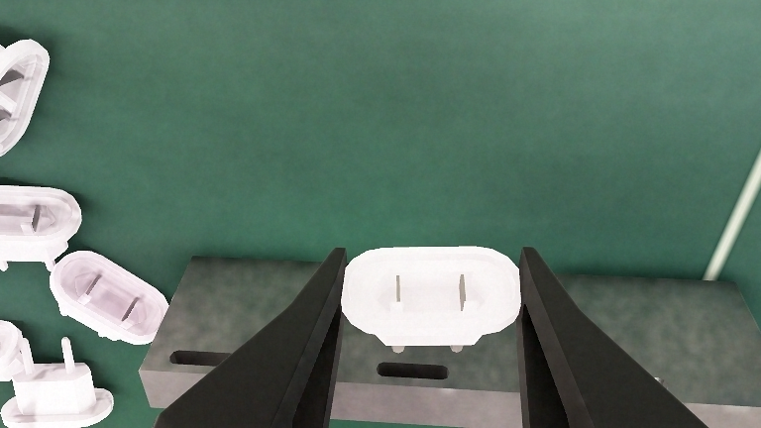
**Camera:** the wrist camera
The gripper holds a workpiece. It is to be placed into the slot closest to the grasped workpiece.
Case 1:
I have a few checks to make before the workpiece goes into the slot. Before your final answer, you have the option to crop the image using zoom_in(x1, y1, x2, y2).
zoom_in(270, 98, 600, 428)
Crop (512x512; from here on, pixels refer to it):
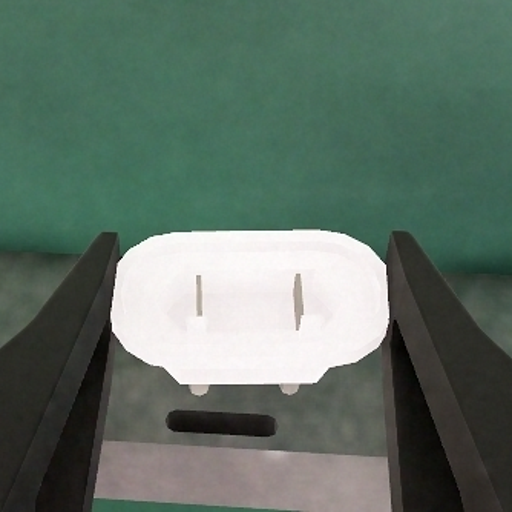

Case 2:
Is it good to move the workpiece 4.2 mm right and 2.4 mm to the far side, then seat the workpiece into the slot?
Not yet. That move goes the wrong way. Swing the workpiece's tail end 18° to the far side, pivoting on its leading end. Twist it 4° clockwise, as seen from its tail end. Move the workpiece 4.2 mm left and 2.4 mm to the far side. Then slide it straight in.

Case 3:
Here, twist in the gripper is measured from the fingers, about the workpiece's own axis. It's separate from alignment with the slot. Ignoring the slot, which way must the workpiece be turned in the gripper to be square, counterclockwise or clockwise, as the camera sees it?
It must be turned clockwise in the gripper.

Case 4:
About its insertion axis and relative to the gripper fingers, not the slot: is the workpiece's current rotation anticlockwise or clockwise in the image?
anticlockwise
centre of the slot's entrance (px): (221, 423)
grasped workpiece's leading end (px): (243, 388)
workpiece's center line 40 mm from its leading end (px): (250, 288)
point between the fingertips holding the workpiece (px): (251, 256)
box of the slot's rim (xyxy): [165, 409, 278, 437]
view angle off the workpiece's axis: 24°
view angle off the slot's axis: 40°
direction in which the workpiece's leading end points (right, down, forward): [0.03, 0.58, 0.82]
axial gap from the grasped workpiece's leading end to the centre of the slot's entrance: 13.5 mm
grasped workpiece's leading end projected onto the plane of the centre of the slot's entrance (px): (241, 433)
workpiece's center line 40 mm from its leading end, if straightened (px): (252, 232)
